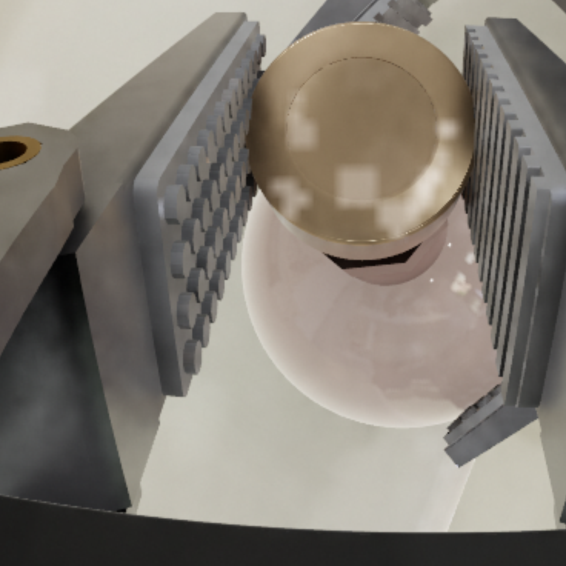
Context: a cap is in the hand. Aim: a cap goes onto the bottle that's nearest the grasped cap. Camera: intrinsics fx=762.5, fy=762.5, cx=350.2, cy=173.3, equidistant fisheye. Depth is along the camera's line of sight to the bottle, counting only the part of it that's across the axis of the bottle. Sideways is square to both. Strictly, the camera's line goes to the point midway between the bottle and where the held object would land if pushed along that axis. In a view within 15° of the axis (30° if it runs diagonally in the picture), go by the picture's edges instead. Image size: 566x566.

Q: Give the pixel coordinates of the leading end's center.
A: (362, 157)

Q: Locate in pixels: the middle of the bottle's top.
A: (367, 190)

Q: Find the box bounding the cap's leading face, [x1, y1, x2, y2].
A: [259, 61, 466, 261]

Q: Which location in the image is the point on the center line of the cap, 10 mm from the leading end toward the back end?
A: (362, 137)

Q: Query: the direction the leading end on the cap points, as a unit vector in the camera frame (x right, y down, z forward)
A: [0.03, 0.24, 0.97]

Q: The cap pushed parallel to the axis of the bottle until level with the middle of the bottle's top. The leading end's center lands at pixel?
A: (367, 166)

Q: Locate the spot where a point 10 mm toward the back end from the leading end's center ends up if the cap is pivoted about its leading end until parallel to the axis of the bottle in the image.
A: (352, 136)

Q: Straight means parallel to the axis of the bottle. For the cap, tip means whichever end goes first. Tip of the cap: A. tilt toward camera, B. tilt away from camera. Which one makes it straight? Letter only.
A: A

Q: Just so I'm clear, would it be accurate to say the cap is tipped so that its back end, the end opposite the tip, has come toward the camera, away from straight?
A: Yes

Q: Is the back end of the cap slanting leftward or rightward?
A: It slants rightward.

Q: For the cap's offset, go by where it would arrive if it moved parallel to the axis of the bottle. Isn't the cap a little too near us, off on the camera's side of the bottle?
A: No

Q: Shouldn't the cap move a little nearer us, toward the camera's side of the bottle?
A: Yes
